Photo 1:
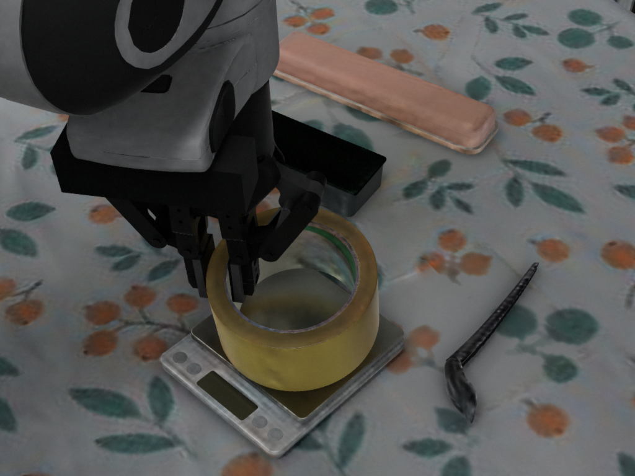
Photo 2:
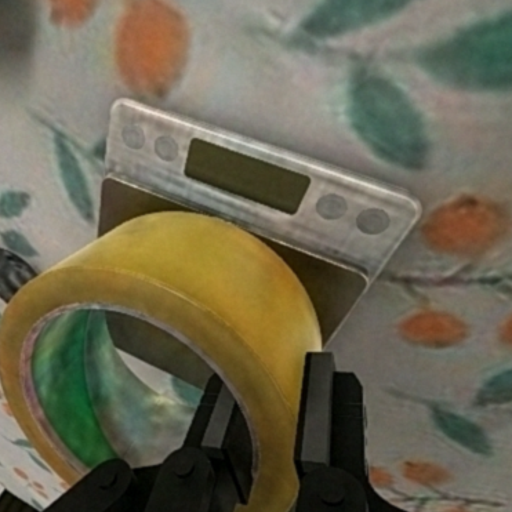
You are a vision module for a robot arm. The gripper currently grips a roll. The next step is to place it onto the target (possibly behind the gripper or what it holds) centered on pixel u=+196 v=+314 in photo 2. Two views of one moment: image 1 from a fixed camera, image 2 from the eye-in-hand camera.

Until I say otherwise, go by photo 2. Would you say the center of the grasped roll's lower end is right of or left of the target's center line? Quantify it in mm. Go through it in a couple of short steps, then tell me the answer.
Leading end at (186, 332), target at (196, 314)
Gap along the axis ≈ 11.3 mm
Pushed straight on, it lands at (196, 315)
Its miss has a component of 0.5 px right
Scale that way ≈ 2.37 px/mm
Offset = 0.5 / 2.37 = 0.2 mm
So: right, 0.2 mm
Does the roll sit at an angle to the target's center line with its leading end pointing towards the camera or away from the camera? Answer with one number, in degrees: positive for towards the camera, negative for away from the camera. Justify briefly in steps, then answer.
Leading end at (186, 332)
50 mm back along its center line: (128, 416)
If it were straight, that would be at (130, 437)
The difference has a component of 14.3 px towards the camera
At about 1.46 px/mm, that's 14.3 / 1.46 = 9.8 mm
Its rear end leans asin(9.8 / 50) = 11° that way, so its leading end points away from the camera
So: -11
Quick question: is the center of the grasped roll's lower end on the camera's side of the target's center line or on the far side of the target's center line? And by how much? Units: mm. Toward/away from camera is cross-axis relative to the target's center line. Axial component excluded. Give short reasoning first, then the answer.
Photo 2: leading end at (186, 332), target at (196, 314)
Photo 1: leading end at (298, 319), target at (297, 331)
Let g be the gap along the axis, d the offset away from photo 2's camera, and s the offset to the right in photo 2
s ≈ 0.2 mm
In photo 2 it looks 8.6 mm out along the axis: 0.73 g + 0.68 d = 8.6
In photo 1 it looks 0.2 mm across the axis (right is positive): 0.75 d - 0.66 s = 0.2
Solving: g = 11.4 mm, d = 0.4 mm
So: far side, 0.4 mm
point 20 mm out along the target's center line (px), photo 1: (298, 310)
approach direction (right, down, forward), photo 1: [-0.04, 0.72, 0.70]
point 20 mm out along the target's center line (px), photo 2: (178, 346)
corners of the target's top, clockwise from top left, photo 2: (100, 170), (377, 277), (270, 424), (88, 335)
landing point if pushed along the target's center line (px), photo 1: (297, 330)
